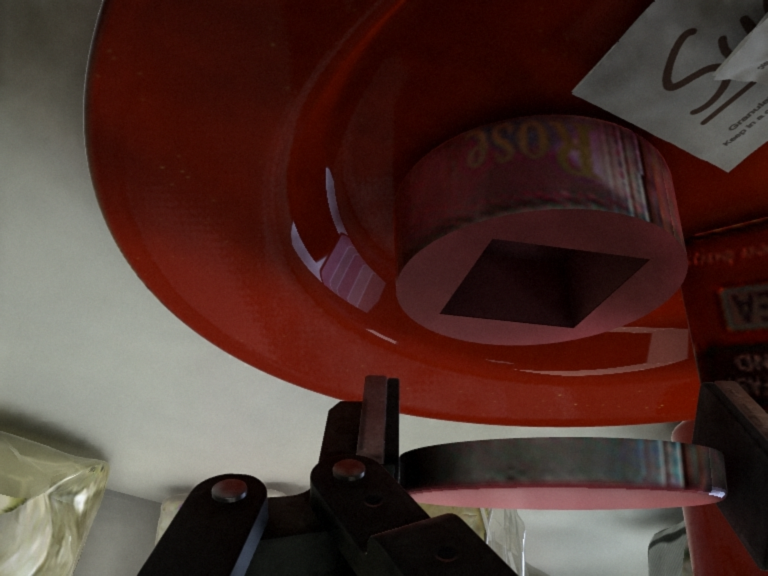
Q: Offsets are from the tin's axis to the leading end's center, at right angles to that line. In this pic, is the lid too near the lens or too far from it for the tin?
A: Too far
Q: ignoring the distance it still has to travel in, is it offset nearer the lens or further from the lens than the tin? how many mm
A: further from the lens, 3.8 mm
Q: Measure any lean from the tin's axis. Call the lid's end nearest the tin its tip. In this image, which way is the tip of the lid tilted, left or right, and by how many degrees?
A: Right, 3 degrees
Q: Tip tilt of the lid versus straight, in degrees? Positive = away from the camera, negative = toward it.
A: -8°
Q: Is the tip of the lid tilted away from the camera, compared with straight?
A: No
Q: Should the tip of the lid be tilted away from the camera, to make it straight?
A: Yes
